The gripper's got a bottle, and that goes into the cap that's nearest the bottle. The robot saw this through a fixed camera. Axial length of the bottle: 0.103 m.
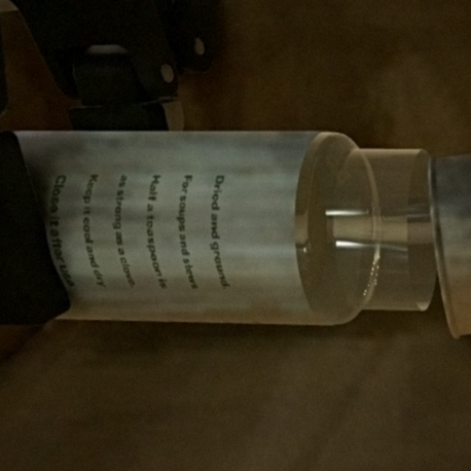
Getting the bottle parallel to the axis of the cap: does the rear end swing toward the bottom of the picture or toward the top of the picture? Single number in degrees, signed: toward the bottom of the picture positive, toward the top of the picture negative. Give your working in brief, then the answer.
Leading end at [425, 231]
50 mm back along its center line: [210, 228]
If it were straight, that would be at [203, 258]
The difference has a component of 30.1 px toward the top of the picture
At about 4.44 px/mm, that's 30.1 / 4.44 = 6.8 mm
Its rear end leans asin(6.8 / 50) = 8° that way, so its leading end points toward the bottom of the picture
=> 8
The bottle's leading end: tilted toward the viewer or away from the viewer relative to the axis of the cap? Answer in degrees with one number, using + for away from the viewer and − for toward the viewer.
-5
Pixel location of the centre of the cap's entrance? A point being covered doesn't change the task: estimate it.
[444, 248]
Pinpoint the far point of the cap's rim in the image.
[450, 246]
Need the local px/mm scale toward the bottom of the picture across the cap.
4.5
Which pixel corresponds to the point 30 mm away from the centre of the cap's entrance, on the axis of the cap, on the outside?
[310, 265]
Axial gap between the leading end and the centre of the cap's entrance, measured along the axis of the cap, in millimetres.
3.8 mm
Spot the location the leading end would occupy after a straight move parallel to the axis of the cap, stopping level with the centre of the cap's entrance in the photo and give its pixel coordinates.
[442, 228]
